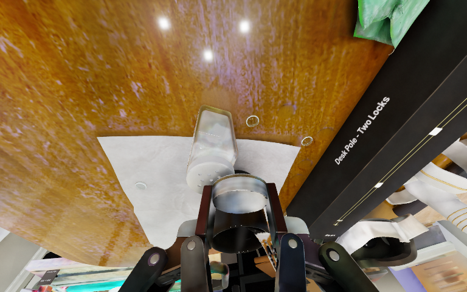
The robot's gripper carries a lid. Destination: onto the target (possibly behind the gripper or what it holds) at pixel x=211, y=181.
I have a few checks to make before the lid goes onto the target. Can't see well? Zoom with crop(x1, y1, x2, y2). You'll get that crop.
crop(150, 100, 320, 270)
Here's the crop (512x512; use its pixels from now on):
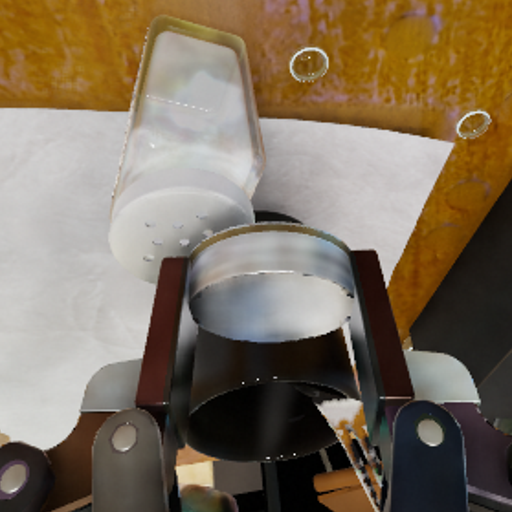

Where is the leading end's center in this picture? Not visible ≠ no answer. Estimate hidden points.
(270, 266)

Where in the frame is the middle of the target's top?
(183, 244)

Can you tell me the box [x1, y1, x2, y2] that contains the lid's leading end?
[187, 220, 354, 301]

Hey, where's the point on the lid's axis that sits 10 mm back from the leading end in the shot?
(271, 302)

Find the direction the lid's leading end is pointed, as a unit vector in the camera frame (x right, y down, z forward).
[-0.01, -0.74, 0.68]

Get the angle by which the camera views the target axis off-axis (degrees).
49

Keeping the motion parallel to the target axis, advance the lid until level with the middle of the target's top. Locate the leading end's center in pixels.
(266, 240)

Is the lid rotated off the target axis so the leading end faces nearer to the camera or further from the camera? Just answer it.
Nearer

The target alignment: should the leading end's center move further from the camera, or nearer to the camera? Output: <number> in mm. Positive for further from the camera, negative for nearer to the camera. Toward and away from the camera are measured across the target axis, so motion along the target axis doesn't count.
-1.0

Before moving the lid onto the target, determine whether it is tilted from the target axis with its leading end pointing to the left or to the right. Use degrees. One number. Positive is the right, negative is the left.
5

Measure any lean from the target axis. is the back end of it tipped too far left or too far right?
left
